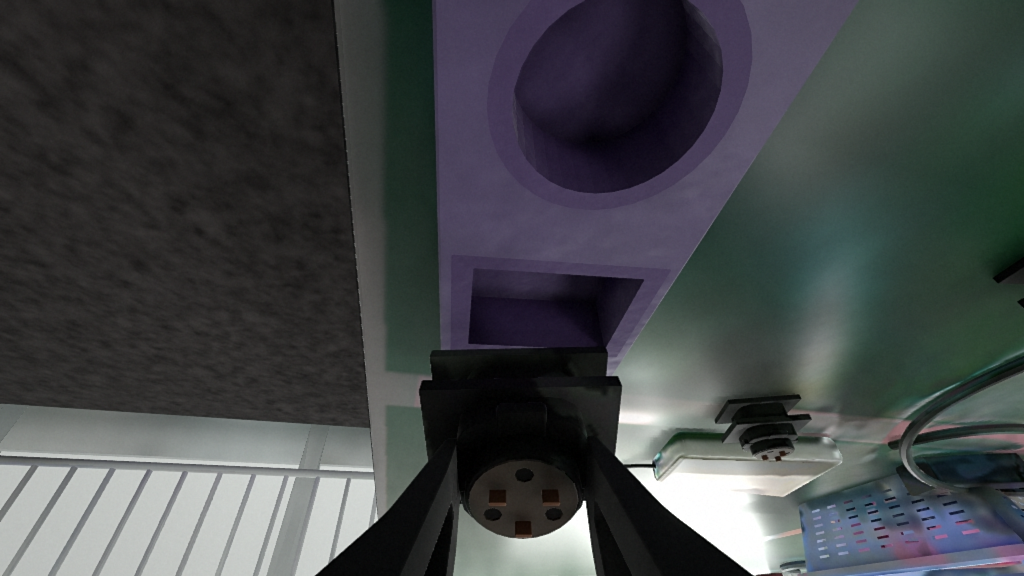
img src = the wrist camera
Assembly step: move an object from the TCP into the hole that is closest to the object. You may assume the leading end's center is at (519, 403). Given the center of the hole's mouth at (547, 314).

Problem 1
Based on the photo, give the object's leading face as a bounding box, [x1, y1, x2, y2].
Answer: [431, 345, 605, 454]
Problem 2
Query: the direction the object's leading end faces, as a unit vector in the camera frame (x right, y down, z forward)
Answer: [-0.01, -0.39, 0.92]
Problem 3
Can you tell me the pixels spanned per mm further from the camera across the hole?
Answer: 1.7
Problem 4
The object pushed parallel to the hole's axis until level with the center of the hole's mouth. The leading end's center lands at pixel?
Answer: (516, 327)
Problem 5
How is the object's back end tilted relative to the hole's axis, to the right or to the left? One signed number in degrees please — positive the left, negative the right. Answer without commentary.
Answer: -1.4
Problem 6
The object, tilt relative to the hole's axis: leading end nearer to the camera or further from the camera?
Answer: further
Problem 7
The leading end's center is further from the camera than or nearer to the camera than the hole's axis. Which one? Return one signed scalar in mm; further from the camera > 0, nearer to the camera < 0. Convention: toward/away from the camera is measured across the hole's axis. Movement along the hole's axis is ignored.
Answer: 6.6
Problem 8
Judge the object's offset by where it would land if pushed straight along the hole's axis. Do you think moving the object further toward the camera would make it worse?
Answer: No
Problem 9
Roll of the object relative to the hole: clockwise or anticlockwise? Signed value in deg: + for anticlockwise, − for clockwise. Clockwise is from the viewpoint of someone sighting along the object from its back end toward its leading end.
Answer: 7.6
